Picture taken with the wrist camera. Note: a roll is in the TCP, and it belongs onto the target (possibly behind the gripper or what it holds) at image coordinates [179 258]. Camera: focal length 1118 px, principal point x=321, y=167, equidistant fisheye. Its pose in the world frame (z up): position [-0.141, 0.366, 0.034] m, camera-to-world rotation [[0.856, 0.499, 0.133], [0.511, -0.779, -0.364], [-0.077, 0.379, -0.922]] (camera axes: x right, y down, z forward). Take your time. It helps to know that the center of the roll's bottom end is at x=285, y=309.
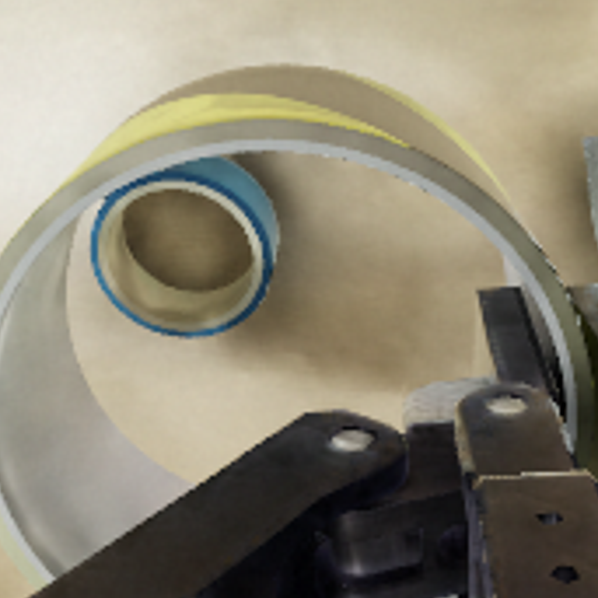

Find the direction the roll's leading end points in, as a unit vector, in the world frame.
[0.03, -0.19, -0.98]

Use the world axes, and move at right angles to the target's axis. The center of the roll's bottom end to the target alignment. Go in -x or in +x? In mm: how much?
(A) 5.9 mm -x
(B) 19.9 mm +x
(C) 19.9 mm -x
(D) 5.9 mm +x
C

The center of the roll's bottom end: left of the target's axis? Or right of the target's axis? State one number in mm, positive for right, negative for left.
21.0

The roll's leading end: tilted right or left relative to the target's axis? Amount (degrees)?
left, 1°

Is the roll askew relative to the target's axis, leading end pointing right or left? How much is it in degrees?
left, 1°

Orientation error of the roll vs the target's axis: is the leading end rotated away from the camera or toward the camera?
away

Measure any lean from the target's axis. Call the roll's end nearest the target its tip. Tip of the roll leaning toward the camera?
No

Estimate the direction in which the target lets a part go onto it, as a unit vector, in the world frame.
[0.00, 0.00, -1.00]

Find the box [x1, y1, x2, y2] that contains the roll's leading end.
[44, 64, 528, 522]

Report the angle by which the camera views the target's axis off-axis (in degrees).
29°

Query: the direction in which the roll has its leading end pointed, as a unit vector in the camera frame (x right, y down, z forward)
[0.00, -0.21, 0.98]

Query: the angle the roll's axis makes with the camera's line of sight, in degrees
20°

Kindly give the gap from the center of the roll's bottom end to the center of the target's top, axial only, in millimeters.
9.9 mm

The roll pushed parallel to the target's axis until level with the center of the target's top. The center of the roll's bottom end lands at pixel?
x=291, y=283

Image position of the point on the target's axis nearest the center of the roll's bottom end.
x=168, y=283
